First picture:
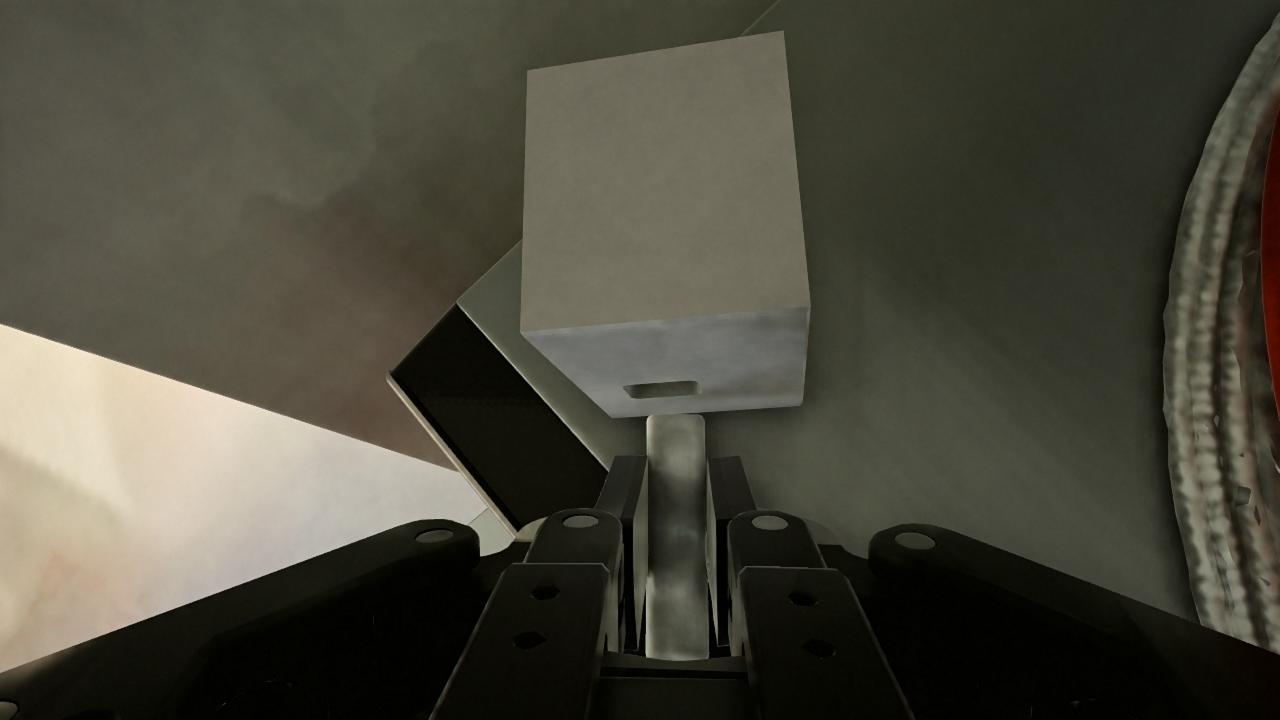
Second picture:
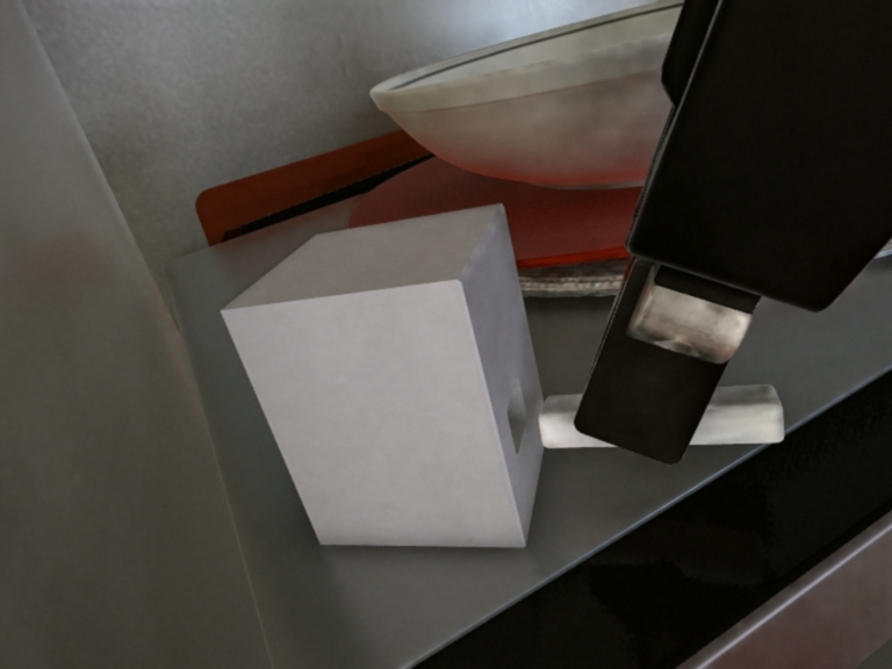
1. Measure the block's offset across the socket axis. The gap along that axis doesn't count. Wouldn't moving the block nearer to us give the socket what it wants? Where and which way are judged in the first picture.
Yes
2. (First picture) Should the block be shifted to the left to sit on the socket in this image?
Yes
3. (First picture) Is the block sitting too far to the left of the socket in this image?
No
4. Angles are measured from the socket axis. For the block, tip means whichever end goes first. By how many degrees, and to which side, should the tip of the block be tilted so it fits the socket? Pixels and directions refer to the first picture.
2° to the left
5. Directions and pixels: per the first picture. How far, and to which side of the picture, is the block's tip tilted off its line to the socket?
2° to the right
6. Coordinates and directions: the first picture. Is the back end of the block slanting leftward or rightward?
It slants leftward.
